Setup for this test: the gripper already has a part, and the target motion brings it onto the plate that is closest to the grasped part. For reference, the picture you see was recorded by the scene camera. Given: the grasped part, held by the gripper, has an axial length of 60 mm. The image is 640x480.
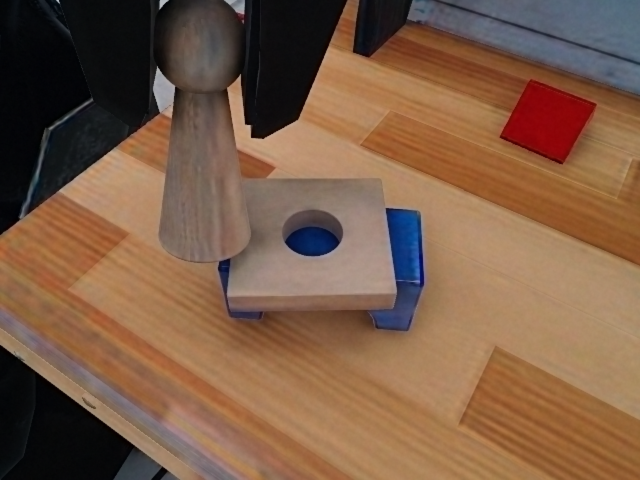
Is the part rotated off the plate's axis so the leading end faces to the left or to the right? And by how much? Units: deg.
7° left
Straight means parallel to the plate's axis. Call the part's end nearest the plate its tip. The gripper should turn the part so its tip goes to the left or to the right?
So the tip goes to the right.
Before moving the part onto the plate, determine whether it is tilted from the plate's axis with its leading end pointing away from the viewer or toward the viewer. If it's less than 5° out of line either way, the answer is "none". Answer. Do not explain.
Toward
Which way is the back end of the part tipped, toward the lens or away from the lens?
Away from the lens
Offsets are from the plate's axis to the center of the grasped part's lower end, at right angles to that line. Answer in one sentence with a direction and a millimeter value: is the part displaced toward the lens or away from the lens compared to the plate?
It is displaced 4.3 mm toward the lens.
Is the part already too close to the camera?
Yes
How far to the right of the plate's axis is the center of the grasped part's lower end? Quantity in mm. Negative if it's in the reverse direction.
-29.1
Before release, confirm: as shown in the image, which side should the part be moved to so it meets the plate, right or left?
Right
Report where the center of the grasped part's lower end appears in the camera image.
(205, 235)
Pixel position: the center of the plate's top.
(311, 231)
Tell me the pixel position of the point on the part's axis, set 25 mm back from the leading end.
(203, 151)
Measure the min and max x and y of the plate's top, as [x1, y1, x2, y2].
[225, 177, 398, 295]
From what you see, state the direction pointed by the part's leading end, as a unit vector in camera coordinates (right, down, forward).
[-0.11, 0.79, 0.60]
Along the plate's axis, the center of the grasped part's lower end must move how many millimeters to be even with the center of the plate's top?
8.0 mm
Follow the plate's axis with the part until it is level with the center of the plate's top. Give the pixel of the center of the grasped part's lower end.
(209, 253)
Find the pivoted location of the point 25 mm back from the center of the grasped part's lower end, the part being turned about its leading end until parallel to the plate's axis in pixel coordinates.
(189, 167)
